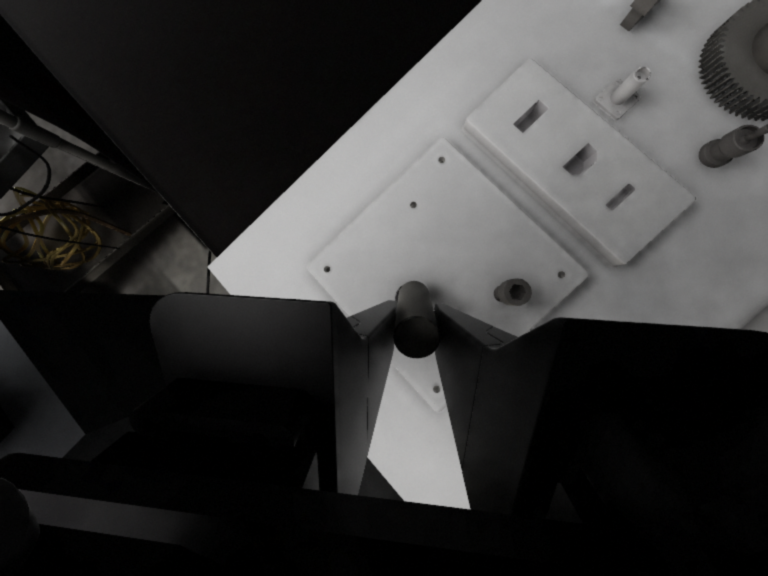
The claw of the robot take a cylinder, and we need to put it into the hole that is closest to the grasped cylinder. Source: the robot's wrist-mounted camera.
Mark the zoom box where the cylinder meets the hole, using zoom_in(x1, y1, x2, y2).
zoom_in(330, 200, 460, 330)
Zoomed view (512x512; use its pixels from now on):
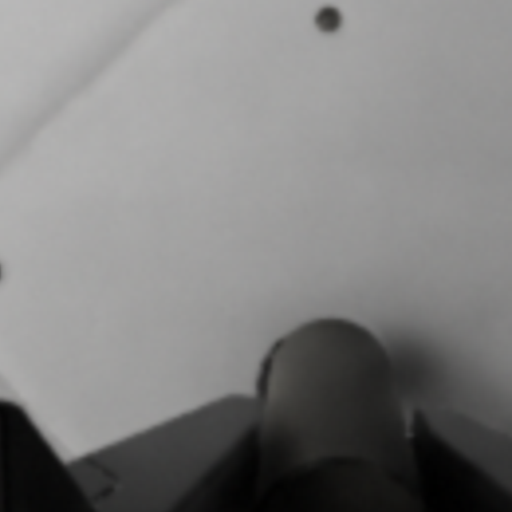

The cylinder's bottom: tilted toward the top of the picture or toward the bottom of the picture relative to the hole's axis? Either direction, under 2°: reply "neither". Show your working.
Bottom at (330, 375)
30 mm back along its center line: (335, 460)
If it were straight, that would be at (336, 366)
The difference has a component of 94.4 px toward the bottom of the picture
At about 9.54 px/mm, that's 94.4 / 9.54 = 9.9 mm
Its top leans asin(9.9 / 30) = 19° that way, so its bottom points toward the top of the picture
Final answer: up

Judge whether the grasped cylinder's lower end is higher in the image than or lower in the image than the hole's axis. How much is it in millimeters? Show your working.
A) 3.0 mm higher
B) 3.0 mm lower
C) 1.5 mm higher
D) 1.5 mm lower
Bottom at (330, 375), hole at (318, 387)
Gap along the axis ≈ 6.9 mm
Pushed straight in, it lands at (328, 377)
Its miss has a component of 10.4 px toward the top of the picture
Scale that way ≈ 7.08 px/mm
Offset = 10.4 / 7.08 = 1.5 mm
Final answer: C

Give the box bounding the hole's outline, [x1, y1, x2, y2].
[258, 326, 380, 448]

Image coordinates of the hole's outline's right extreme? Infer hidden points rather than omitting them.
(380, 387)

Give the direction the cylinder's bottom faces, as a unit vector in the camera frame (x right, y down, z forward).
[0.09, -0.27, 0.96]

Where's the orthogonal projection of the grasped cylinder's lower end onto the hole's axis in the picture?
(319, 386)
